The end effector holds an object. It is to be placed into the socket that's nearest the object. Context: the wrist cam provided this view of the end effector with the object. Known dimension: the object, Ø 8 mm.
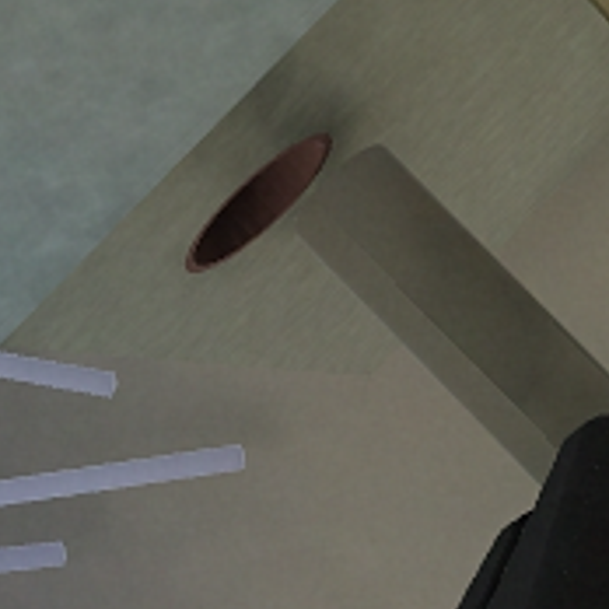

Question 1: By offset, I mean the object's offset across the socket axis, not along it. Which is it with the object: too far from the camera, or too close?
Too far from the camera, 2.5 mm.
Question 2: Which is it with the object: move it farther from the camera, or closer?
Move it closer to the camera, 2.5 mm.
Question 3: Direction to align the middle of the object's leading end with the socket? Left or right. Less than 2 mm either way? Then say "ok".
left
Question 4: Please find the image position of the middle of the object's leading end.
(336, 186)
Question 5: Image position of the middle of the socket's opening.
(259, 203)
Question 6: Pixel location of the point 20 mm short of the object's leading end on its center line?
(557, 411)
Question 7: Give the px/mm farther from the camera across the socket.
4.2
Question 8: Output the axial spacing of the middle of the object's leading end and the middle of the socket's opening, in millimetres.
2.0 mm
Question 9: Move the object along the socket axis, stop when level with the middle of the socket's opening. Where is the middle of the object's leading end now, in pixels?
(315, 164)
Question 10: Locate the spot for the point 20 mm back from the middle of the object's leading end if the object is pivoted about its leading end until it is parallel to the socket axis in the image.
(554, 412)
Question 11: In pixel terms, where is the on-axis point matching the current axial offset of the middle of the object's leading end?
(280, 225)
